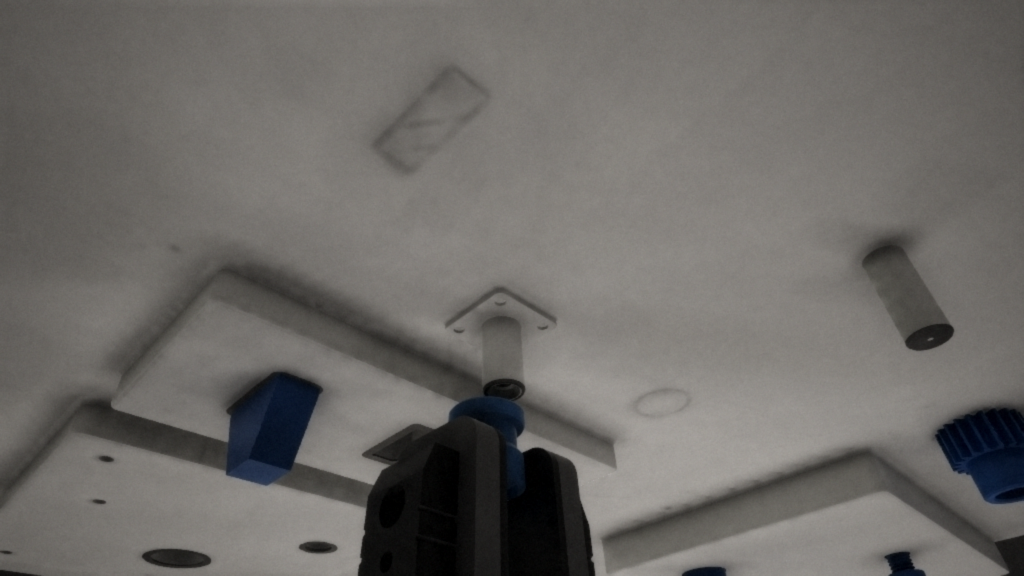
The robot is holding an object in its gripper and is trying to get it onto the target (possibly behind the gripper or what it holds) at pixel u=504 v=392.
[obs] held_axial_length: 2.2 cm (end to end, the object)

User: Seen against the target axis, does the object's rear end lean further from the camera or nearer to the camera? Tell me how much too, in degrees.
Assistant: 0°
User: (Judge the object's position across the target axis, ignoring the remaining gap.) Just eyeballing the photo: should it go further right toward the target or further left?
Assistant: It should go further right.
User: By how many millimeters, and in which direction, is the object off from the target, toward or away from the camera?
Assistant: 1.3 mm away from the camera
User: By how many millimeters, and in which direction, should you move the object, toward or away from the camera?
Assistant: 1.3 mm toward the camera
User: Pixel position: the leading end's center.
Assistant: (486, 413)
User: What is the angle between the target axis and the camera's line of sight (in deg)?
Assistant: 60°
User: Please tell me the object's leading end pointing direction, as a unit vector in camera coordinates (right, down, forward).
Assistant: [-0.04, -0.77, 0.64]
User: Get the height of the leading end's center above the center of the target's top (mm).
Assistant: 3.7 mm
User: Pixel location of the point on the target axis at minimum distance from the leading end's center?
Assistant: (504, 409)
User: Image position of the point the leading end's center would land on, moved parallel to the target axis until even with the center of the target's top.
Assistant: (486, 396)
